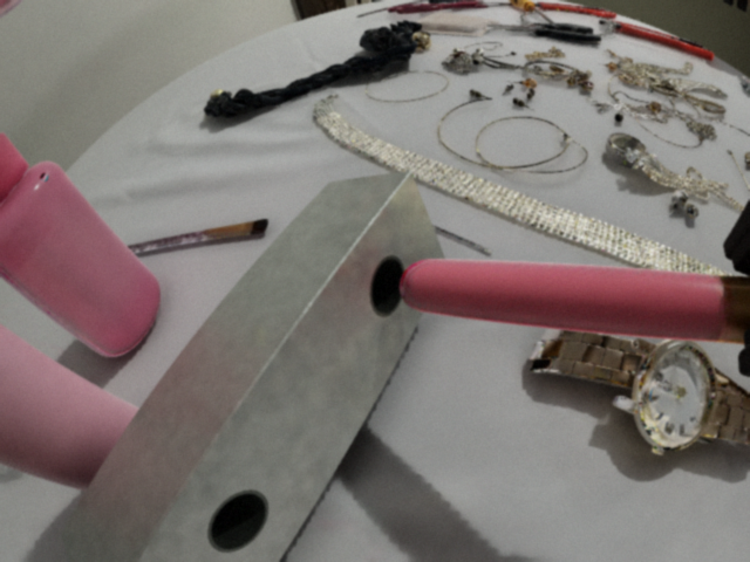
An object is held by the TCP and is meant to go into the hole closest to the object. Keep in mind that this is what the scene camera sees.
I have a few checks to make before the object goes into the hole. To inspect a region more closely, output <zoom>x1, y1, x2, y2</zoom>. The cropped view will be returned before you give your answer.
<zoom>300, 120, 570, 390</zoom>
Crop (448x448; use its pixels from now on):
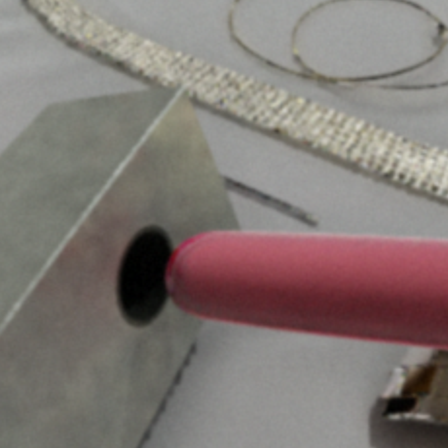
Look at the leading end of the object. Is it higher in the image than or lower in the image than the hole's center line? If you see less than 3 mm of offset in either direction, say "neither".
neither
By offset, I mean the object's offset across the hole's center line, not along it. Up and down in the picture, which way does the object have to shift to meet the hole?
Down
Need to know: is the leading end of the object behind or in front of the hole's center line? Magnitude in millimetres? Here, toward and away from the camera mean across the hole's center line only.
2 mm behind
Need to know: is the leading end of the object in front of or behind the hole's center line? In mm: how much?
2 mm behind
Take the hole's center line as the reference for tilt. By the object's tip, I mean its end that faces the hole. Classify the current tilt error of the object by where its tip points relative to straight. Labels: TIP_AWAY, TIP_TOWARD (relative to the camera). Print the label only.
TIP_AWAY
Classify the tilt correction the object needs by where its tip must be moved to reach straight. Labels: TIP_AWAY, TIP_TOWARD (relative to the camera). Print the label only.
TIP_TOWARD
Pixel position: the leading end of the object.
x=171, y=272
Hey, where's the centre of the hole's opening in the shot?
x=147, y=276
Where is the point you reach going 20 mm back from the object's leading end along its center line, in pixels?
x=298, y=282
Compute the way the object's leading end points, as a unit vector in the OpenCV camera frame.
[-0.77, -0.06, 0.63]
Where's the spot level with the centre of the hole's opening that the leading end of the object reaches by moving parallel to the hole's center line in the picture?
x=156, y=270
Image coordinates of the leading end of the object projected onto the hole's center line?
x=162, y=277
